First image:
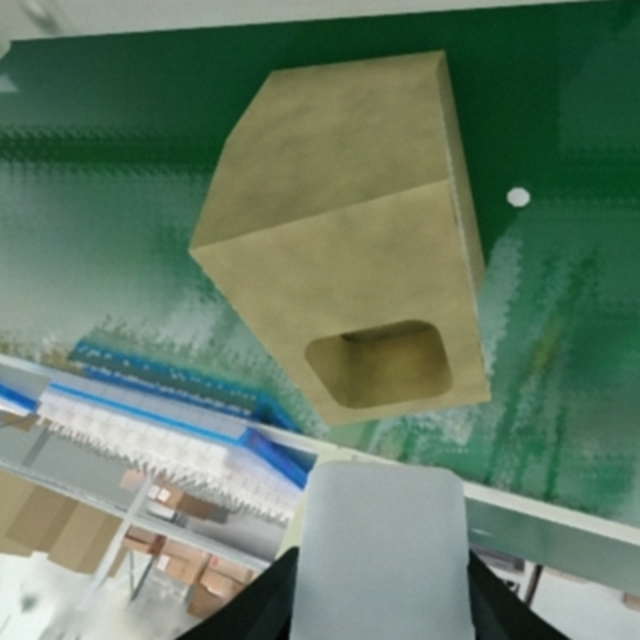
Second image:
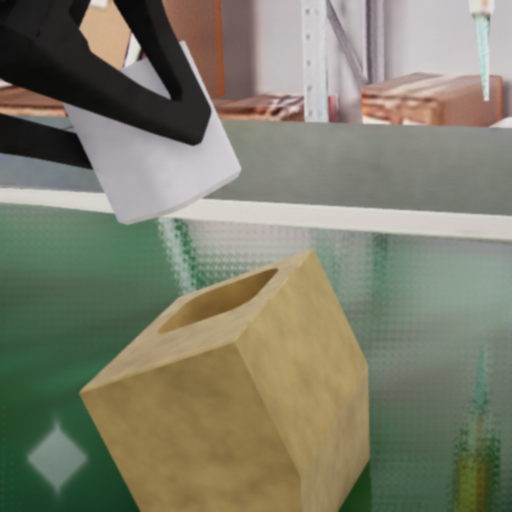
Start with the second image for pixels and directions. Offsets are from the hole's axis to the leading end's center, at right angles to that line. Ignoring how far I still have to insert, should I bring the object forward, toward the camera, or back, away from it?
I should bring it forward.
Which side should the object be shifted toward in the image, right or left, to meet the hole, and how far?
Left, 4 mm
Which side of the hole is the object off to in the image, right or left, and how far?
Right, 4 mm
